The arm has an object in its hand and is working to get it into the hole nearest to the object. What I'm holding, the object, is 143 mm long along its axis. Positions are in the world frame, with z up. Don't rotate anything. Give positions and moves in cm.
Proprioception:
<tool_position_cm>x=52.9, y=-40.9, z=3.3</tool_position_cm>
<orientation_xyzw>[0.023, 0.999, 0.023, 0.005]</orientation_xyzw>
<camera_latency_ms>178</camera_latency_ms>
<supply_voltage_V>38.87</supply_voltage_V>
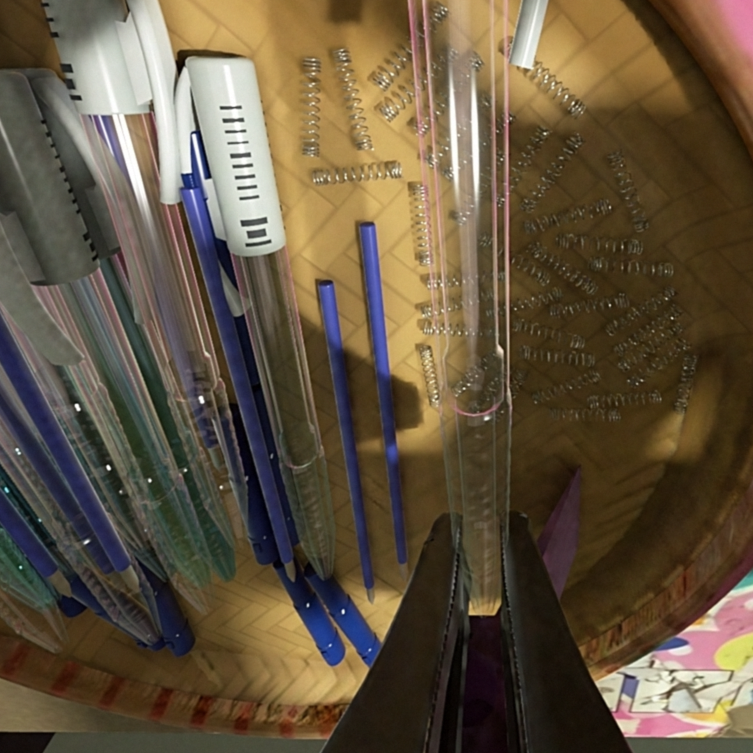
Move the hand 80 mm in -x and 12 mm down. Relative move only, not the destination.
x=-8.0, y=0.0, z=-1.2
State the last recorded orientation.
[0.023, 0.999, 0.023, 0.005]
